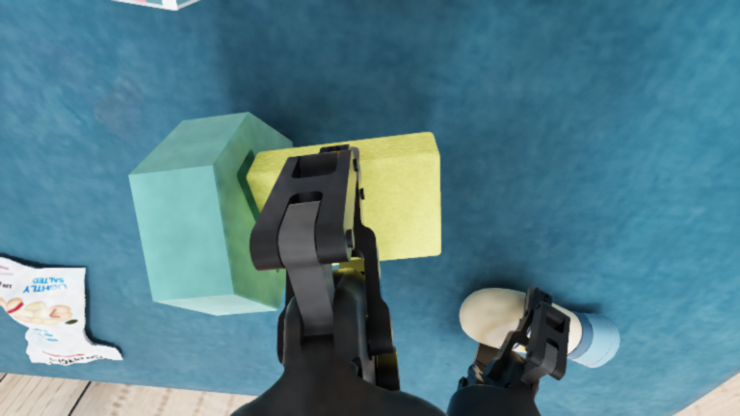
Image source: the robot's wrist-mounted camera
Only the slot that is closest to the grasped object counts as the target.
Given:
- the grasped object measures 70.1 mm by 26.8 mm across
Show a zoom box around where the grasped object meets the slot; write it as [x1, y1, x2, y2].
[160, 10, 520, 370]
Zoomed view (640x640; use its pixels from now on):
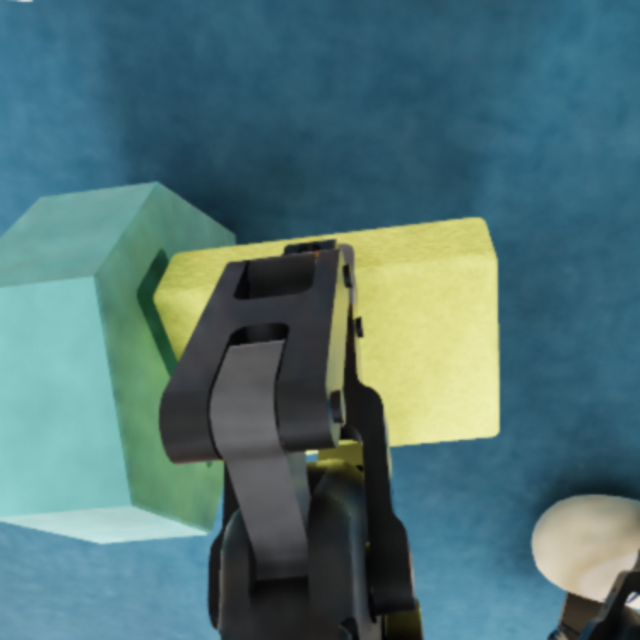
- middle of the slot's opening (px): (187, 363)
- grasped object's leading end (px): (194, 363)
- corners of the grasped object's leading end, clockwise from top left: (171, 252), (228, 413), (215, 464), (148, 296)
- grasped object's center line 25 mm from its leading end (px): (268, 355)
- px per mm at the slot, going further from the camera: 1.1
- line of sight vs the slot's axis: 69°
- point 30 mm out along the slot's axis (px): (276, 354)
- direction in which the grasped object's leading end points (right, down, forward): [-0.99, 0.10, 0.07]
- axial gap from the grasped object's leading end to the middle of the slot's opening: 1.6 mm
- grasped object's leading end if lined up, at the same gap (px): (191, 363)
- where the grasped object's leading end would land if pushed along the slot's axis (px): (189, 364)
